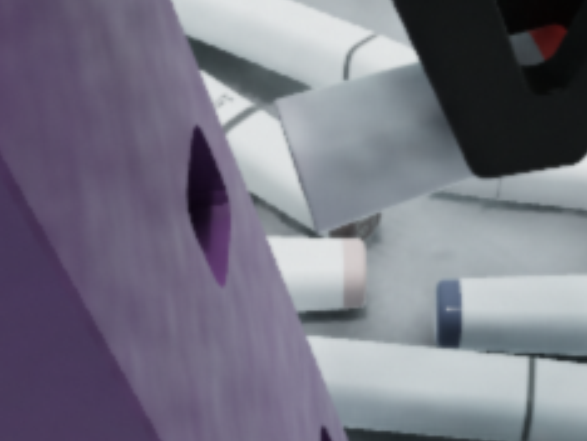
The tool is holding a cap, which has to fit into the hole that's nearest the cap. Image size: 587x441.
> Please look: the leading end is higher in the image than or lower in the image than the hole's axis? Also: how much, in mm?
Higher, 3.0 mm
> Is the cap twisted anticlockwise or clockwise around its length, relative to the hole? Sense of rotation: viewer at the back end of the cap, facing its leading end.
Anticlockwise
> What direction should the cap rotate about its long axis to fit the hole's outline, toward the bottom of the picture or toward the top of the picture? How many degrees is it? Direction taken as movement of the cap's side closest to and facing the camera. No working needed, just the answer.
Up, 5°
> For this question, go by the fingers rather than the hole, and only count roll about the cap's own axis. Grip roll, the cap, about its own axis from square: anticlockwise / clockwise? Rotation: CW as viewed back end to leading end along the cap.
Anticlockwise
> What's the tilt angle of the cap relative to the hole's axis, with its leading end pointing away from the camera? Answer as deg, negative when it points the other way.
-12
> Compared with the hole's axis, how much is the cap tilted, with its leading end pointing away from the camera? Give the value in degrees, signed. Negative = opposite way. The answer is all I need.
-12
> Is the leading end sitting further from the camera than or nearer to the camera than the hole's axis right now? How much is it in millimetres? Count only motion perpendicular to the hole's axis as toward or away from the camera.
Further, 3.3 mm
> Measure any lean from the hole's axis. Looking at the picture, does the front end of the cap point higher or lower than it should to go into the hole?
lower
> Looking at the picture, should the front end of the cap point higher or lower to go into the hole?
higher
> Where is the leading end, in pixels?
(295,168)
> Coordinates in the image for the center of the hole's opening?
(209,206)
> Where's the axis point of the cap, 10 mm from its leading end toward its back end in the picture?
(372,143)
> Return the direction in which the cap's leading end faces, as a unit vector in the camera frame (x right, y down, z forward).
[-0.94, 0.31, -0.14]
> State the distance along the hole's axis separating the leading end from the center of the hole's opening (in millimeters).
10.4 mm
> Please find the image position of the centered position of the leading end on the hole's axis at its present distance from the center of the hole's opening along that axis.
(293,193)
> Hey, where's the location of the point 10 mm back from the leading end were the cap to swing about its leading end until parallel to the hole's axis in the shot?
(374,155)
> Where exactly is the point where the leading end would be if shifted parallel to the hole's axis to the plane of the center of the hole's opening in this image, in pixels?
(212,181)
